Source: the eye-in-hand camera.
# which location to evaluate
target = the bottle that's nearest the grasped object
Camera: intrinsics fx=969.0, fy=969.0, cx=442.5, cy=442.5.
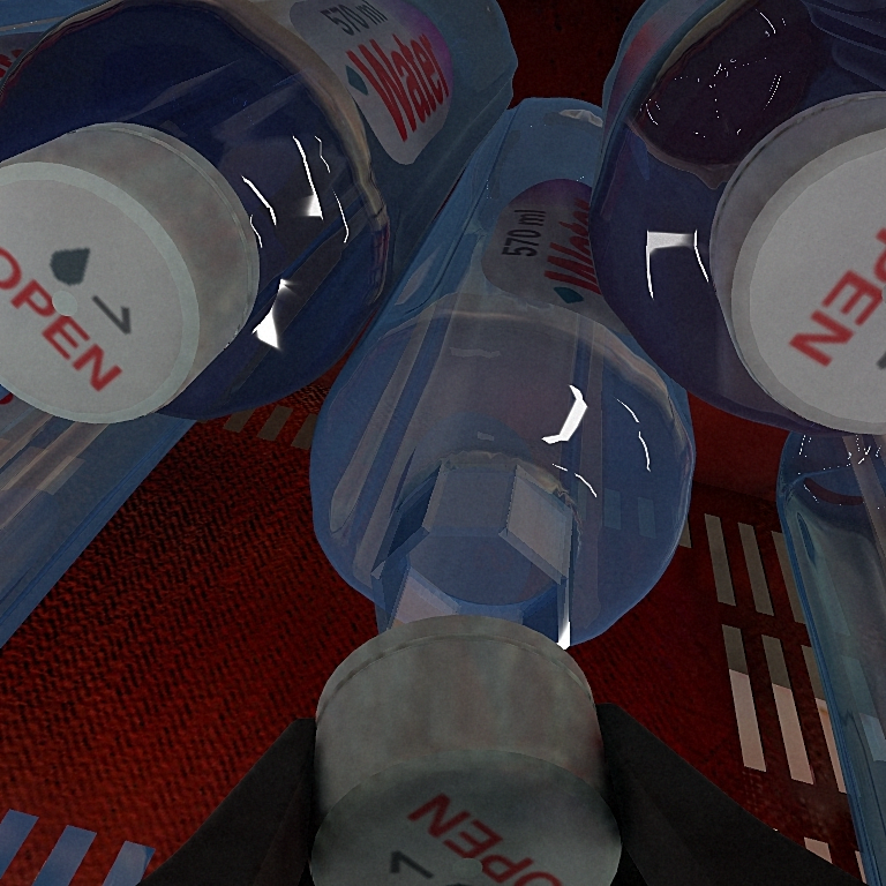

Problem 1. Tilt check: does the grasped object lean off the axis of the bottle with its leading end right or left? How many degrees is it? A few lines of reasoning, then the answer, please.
Leading end at (455, 722)
10 mm back along its center line: (461, 790)
If it were straight, that would be at (442, 789)
The difference has a component of 18.8 px right
At about 9.4 px/mm, that's 18.8 / 9.4 = 2.0 mm
Its back end leans asin(2.0 / 10) = 12° that way, so its leading end points left
So: Left, 12°
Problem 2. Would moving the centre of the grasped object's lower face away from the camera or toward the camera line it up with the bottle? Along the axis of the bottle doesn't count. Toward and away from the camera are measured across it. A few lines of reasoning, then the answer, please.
Leading end at (455, 722), bottle at (470, 609)
Gap along the axis ≈ 14.9 mm
Pushed straight on, it lands at (471, 639)
Its miss has a component of 29.1 px away from the camera
Scale that way ≈ 6.14 px/mm
Offset = 29.1 / 6.14 = 4.7 mm
So: Toward
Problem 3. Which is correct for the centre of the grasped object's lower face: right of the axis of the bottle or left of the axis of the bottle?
Right
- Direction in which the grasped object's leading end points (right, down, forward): [-0.05, -0.48, 0.88]
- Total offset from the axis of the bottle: 4.8 mm
